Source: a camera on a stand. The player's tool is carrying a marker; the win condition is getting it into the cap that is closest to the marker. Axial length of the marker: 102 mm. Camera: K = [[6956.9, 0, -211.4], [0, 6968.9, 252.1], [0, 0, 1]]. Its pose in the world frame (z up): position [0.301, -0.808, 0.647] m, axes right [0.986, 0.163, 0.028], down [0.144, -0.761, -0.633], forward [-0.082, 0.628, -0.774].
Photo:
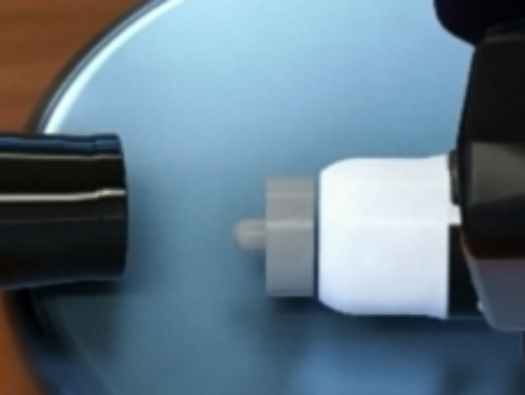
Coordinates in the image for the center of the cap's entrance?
(119, 206)
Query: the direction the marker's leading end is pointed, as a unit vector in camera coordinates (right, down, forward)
[-1.00, 0.00, 0.08]
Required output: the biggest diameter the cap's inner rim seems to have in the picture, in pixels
132
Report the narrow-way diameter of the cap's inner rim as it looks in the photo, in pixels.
15
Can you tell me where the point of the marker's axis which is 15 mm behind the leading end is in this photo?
(372, 236)
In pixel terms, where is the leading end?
(231, 235)
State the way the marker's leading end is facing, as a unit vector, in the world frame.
[-0.99, -0.11, -0.09]
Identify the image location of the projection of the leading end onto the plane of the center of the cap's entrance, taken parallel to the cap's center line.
(122, 239)
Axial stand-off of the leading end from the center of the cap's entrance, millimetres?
11.7 mm
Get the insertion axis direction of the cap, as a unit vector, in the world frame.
[-0.97, -0.23, 0.00]
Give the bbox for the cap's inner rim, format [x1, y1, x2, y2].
[111, 140, 127, 271]
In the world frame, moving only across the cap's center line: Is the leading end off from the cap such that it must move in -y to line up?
no
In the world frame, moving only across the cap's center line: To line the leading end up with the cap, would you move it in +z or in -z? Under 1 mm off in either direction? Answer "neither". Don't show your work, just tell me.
+z
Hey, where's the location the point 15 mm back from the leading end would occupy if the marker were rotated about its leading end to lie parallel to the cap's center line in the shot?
(371, 231)
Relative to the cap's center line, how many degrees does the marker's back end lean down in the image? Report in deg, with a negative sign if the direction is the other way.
+2
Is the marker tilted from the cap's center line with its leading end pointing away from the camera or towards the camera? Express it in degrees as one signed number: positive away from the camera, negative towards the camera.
+9
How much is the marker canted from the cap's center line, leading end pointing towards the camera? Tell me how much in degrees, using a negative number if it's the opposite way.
-9
